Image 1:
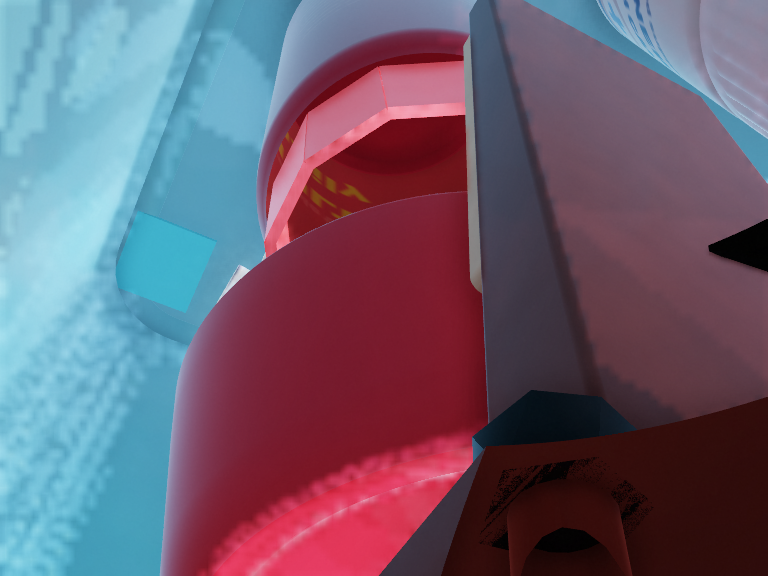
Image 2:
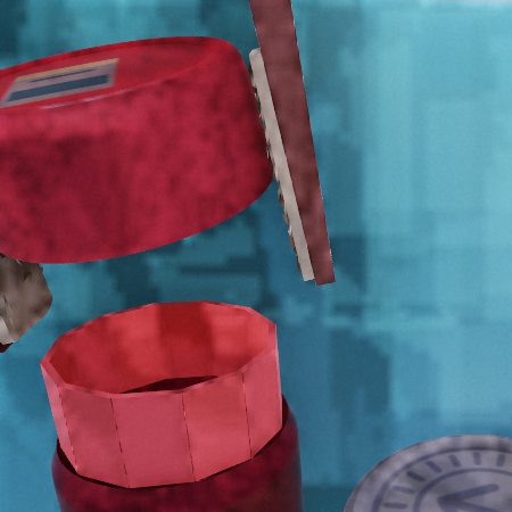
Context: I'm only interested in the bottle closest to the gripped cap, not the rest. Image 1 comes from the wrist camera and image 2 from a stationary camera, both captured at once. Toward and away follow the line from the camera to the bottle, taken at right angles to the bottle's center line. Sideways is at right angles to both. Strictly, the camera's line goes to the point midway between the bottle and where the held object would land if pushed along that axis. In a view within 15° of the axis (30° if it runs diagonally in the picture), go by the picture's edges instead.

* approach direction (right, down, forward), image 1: [-0.05, -0.47, 0.88]
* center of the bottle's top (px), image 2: [165, 342]
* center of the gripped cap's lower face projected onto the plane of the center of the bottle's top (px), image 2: [162, 336]
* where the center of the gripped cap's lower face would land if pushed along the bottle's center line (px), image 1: [417, 270]
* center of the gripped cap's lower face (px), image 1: [444, 407]
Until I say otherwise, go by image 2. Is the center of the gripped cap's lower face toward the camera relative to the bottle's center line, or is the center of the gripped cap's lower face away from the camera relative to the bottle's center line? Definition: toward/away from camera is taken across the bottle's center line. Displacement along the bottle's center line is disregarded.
away
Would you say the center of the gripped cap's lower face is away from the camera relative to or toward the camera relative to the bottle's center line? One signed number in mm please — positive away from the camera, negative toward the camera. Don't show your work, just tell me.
3
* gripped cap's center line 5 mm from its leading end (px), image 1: [453, 449]
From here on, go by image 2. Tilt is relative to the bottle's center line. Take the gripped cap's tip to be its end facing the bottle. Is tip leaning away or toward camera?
away
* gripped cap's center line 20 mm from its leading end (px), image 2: [95, 82]
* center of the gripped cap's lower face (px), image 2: [139, 196]
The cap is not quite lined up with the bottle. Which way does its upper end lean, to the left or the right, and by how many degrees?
To the left, 11°
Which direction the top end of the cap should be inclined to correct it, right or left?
It should be inclined to the right.
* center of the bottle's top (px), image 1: [440, 271]
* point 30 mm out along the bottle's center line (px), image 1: [477, 422]
